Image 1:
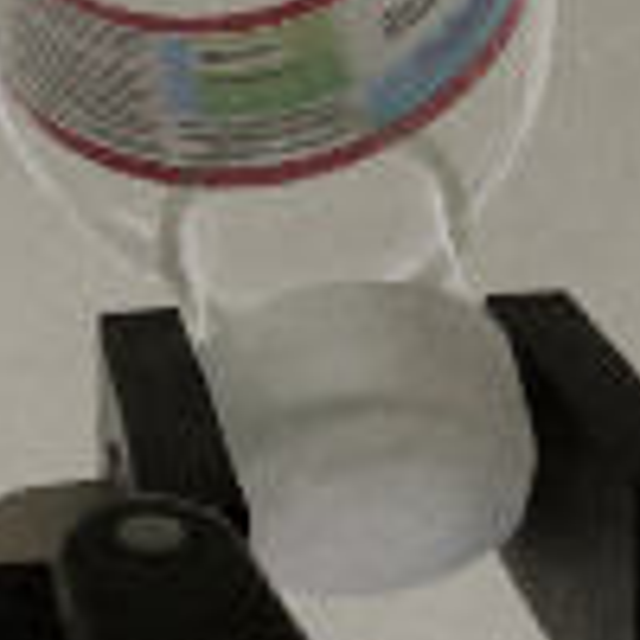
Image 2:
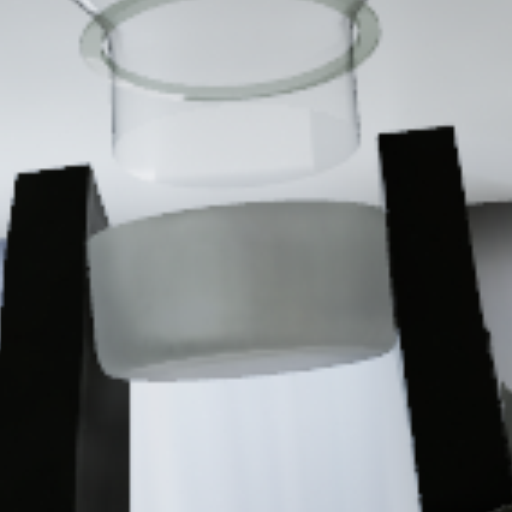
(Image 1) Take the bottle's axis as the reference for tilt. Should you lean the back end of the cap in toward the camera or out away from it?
toward
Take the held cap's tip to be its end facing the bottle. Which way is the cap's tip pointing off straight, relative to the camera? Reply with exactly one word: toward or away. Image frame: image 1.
toward
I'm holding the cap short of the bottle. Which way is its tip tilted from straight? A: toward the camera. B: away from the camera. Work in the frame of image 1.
A
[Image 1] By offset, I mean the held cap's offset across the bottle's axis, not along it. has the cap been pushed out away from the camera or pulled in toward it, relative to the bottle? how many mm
pushed out away from the camera, 2 mm
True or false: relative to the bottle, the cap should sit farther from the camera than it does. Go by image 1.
False
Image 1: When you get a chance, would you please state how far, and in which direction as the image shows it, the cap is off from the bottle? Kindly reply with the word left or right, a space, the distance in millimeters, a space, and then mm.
left 1 mm
